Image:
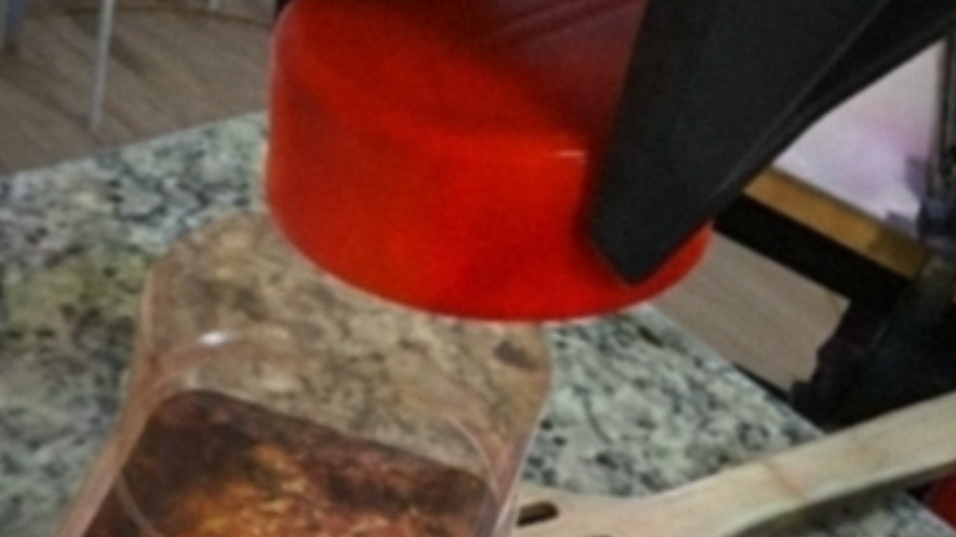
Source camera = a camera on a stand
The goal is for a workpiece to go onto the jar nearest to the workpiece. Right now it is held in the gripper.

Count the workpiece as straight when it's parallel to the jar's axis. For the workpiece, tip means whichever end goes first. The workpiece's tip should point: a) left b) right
a

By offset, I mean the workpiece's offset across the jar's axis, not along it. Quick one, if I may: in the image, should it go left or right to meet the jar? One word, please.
left

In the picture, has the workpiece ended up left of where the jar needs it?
No

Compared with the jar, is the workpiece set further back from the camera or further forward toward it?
Further back
